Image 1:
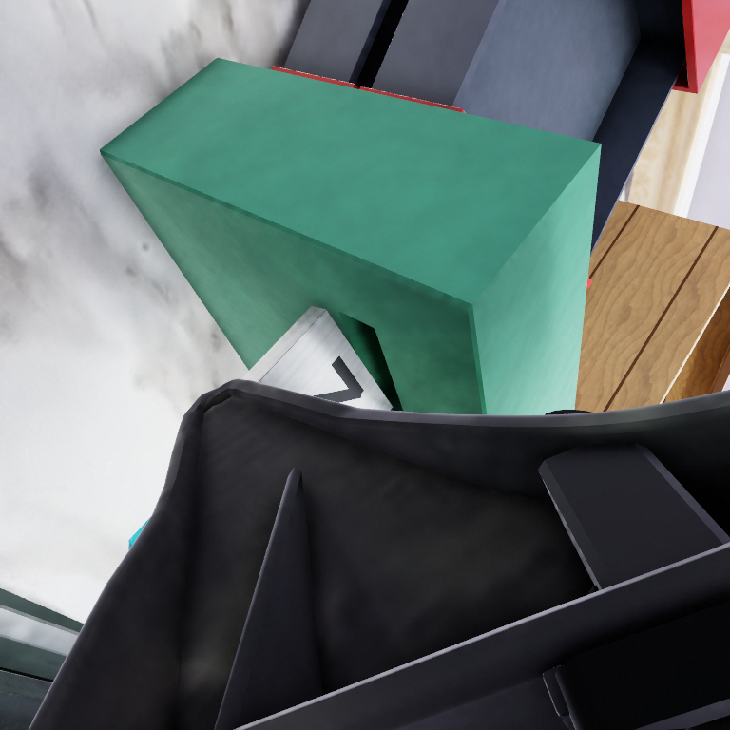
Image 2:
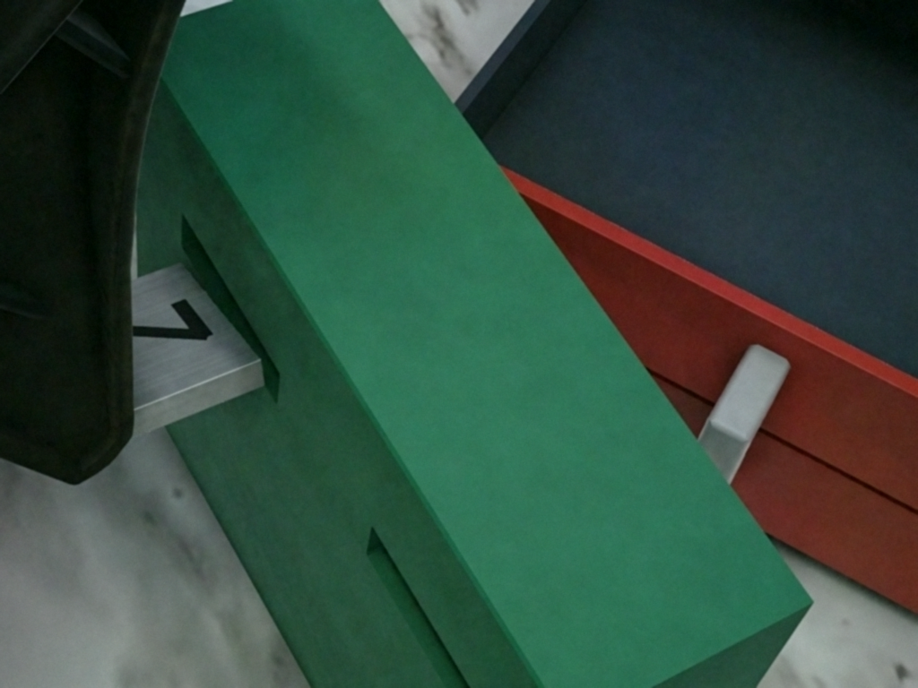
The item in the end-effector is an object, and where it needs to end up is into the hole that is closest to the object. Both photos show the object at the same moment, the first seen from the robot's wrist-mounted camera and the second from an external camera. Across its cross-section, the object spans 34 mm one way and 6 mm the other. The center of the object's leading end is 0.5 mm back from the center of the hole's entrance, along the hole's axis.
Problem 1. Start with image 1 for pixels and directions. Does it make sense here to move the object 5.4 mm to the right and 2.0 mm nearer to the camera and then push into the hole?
Not yet. Twist the object 19.3 degrees clockwise, as seen from its tail end. Then make that move, and guide it straight in.
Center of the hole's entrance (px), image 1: (375, 369)
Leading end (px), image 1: (354, 358)
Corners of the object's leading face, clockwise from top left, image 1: (311, 305), (326, 308), (393, 407), (378, 401)
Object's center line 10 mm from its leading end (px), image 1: (328, 388)
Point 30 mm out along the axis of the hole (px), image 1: (292, 468)
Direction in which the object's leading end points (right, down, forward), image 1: [0.62, -0.71, 0.34]
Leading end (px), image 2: (222, 321)
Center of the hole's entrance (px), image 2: (228, 307)
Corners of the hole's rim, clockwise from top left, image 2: (181, 211), (280, 374), (277, 405), (181, 246)
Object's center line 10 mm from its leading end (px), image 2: (170, 341)
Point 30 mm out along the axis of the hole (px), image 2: (68, 368)
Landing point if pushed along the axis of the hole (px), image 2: (224, 320)
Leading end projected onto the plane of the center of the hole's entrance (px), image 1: (356, 357)
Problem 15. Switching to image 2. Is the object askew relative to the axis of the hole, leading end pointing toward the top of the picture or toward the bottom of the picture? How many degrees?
Down, 0.1 degrees
